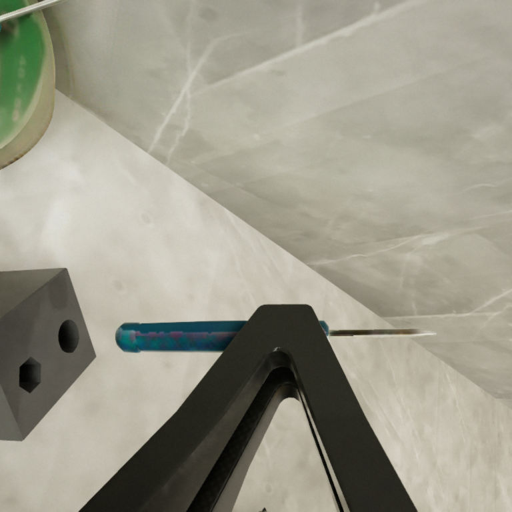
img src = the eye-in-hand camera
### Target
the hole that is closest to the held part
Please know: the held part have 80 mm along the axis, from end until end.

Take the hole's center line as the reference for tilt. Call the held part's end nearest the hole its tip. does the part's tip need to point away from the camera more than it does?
yes
